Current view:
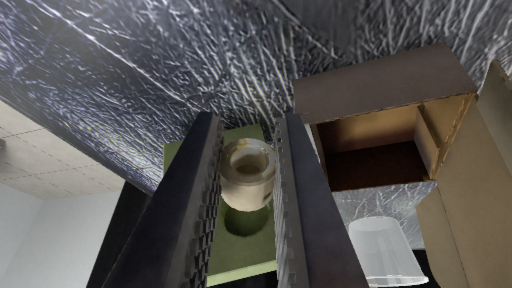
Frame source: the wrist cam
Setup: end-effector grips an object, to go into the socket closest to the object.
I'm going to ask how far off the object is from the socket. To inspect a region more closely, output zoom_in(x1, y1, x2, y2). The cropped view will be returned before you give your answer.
zoom_in(170, 120, 320, 270)
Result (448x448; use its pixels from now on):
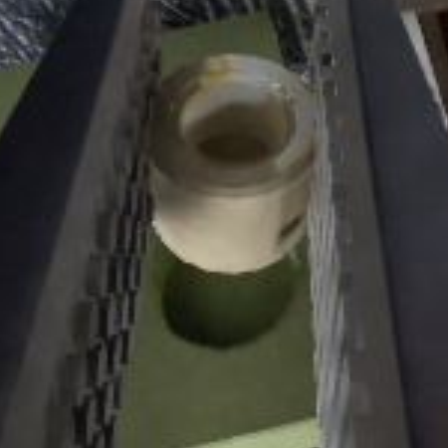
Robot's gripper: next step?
Tilt the object's rear end 9° left and 4° closer to the camera, pivoting on its leading end. Move the object 3.9 mm left and 4.2 mm farther from the camera. Then guide it straight in.
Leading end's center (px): [231, 203]
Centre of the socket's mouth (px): [223, 271]
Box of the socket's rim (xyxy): [149, 203, 297, 348]
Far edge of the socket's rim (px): [202, 206]
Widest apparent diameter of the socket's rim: 152 px
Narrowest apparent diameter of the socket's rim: 142 px
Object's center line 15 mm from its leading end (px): [232, 125]
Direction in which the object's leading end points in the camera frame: [-0.03, 0.68, 0.74]
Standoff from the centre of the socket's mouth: 29.6 mm
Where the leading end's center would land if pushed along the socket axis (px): [255, 288]
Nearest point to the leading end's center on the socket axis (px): [191, 184]
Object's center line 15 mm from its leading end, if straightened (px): [213, 140]
